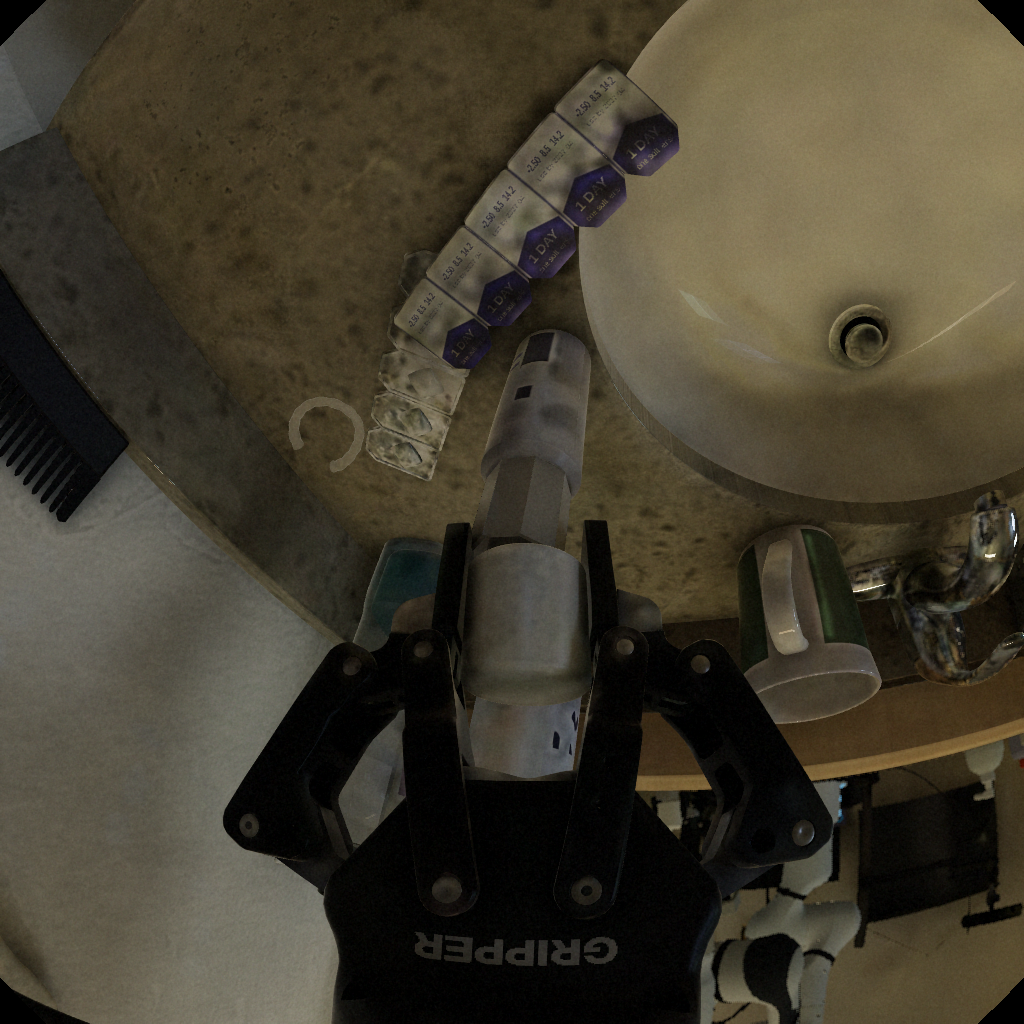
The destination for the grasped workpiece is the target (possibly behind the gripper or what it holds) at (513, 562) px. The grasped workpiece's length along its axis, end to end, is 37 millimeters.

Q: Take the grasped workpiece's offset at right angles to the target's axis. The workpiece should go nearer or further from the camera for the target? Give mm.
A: Further, 2.4 mm.
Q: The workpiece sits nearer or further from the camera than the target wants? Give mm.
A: Nearer, 2.4 mm.
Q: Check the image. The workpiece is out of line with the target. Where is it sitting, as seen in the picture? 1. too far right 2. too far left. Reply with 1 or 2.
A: 1
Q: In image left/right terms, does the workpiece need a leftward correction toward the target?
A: Yes
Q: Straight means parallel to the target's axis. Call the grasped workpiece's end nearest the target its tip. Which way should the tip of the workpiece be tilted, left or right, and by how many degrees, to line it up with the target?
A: Right, 7.3 degrees
